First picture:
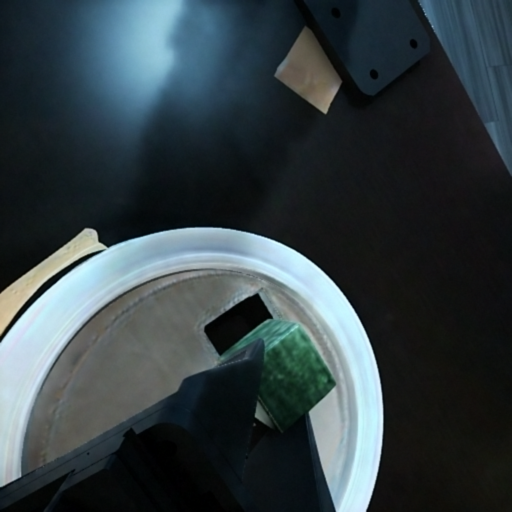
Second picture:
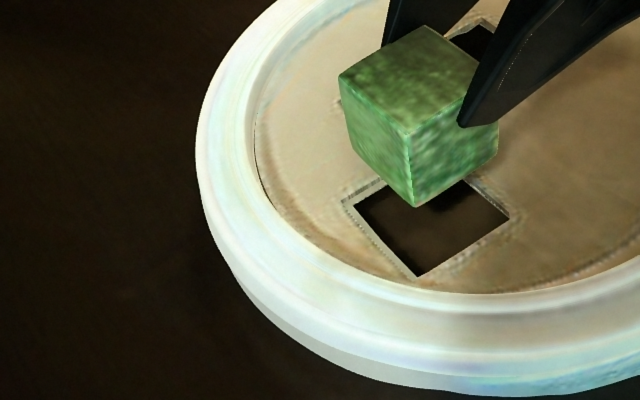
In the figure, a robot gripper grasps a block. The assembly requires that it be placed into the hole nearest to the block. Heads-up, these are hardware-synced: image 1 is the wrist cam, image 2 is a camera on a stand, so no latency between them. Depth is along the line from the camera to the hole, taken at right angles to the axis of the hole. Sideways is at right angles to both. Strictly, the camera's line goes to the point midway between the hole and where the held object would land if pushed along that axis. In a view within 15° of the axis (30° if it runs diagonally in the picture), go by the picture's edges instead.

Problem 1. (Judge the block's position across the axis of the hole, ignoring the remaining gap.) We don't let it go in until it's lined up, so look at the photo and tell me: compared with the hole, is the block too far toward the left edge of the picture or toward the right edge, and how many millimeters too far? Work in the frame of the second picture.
Toward the right edge, 2.0 mm
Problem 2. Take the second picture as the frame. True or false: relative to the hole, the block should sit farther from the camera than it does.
False
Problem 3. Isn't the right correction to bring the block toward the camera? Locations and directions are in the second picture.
Yes
